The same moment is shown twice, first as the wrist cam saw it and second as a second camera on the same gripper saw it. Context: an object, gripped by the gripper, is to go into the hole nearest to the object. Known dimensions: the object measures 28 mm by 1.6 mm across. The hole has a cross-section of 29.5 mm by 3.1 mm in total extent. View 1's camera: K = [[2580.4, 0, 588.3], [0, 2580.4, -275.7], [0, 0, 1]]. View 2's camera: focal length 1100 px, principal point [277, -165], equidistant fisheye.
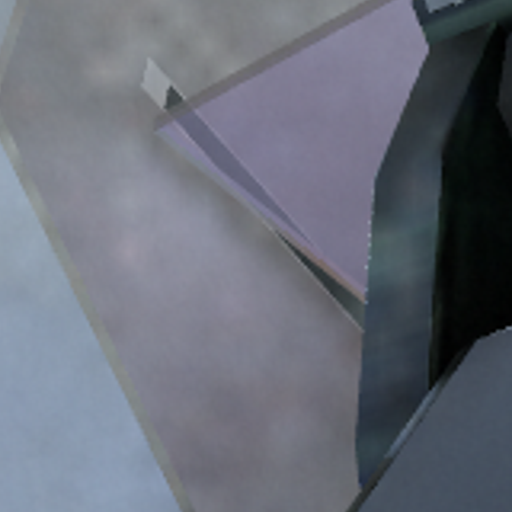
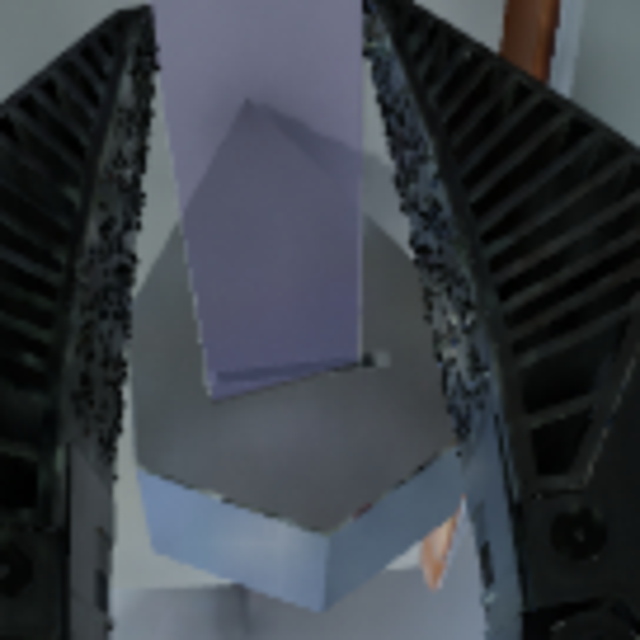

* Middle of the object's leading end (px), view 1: [271, 219]
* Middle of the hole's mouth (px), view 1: [276, 218]
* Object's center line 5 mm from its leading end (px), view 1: [320, 193]
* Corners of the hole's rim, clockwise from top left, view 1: [169, 83], [380, 320], [377, 346], [163, 108]
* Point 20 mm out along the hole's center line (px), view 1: [482, 116]
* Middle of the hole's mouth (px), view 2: [296, 369]
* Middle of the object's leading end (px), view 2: [286, 381]
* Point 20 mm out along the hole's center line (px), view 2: [297, 306]
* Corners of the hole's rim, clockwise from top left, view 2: [216, 371], [373, 353], [376, 366], [218, 384]
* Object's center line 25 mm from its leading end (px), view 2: [280, 305]
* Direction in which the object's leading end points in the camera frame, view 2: [0.04, 0.86, 0.50]
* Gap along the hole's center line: 2 mm
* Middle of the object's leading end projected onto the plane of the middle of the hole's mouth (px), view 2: [286, 386]
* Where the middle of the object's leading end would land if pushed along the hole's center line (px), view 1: [253, 228]
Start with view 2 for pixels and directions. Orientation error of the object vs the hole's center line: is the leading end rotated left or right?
Right
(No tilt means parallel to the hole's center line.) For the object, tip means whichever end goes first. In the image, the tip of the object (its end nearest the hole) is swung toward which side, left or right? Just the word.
right
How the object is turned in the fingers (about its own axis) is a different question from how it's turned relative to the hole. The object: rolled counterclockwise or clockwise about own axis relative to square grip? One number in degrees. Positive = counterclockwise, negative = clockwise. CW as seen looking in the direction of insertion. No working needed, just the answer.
+14
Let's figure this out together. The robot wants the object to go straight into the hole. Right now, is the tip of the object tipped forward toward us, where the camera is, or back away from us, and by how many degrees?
Back away from us, 2 degrees.
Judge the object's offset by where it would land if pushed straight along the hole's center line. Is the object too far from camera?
No
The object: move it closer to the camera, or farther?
Farther
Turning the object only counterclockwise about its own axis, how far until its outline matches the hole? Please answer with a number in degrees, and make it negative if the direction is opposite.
-9
